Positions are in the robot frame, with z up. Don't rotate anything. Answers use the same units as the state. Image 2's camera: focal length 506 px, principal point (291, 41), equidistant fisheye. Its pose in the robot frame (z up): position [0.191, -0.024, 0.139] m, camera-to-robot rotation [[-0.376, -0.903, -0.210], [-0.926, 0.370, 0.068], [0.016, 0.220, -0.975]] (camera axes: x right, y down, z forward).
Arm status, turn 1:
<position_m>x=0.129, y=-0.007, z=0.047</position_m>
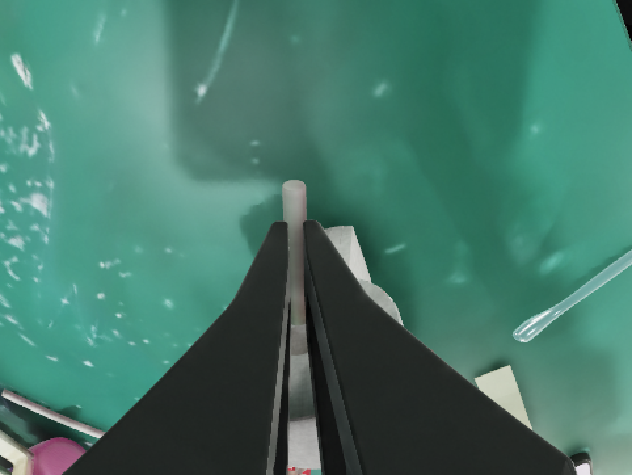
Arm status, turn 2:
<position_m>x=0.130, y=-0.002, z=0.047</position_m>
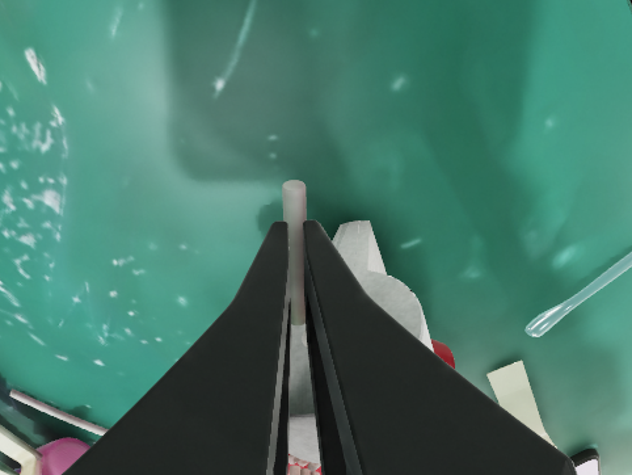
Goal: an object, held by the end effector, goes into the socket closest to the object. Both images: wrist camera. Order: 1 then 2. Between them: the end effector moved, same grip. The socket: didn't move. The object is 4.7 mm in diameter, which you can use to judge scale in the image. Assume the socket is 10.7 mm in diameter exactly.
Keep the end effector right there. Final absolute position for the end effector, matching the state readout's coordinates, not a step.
x=0.130, y=-0.002, z=0.047
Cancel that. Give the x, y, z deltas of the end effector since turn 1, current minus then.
x=0.001, y=0.005, z=0.000
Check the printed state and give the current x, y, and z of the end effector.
x=0.130, y=-0.002, z=0.047
